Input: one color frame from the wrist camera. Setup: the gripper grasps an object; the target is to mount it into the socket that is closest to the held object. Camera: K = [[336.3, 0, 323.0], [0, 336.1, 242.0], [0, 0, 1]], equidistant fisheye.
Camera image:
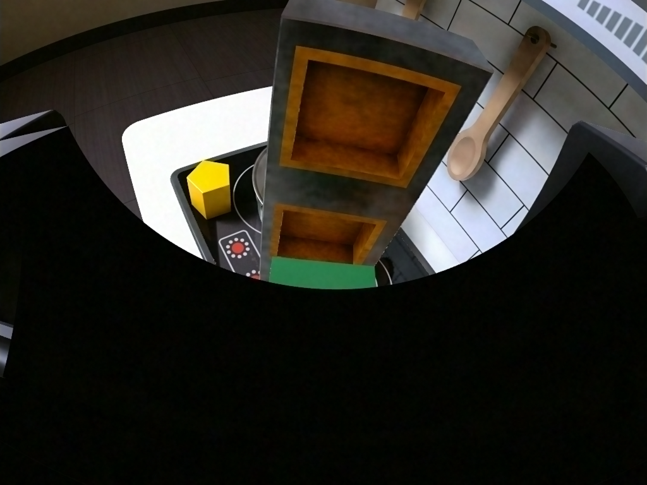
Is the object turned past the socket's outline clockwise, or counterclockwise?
counterclockwise
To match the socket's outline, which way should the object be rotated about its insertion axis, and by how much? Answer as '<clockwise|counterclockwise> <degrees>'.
clockwise 4
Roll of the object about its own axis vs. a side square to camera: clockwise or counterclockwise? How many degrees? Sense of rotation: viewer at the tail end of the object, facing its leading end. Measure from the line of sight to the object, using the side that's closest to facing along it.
Clockwise, 5°
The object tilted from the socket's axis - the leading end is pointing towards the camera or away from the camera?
Away
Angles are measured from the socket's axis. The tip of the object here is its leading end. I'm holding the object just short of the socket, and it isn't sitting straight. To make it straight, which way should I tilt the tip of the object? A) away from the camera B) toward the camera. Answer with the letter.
B
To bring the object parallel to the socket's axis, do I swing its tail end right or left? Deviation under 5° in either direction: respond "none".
none
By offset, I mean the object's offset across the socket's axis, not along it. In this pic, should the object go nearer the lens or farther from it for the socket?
Farther
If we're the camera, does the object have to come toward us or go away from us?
away from us
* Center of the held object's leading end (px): (318, 286)
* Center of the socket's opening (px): (322, 241)
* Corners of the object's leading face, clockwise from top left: (272, 256), (374, 266), (354, 310), (272, 302)
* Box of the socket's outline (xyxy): [276, 209, 376, 266]
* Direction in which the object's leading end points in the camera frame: [0.03, -0.79, 0.61]
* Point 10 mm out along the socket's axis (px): (320, 260)
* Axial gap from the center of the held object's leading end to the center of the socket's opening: 25.2 mm
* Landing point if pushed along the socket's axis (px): (322, 235)
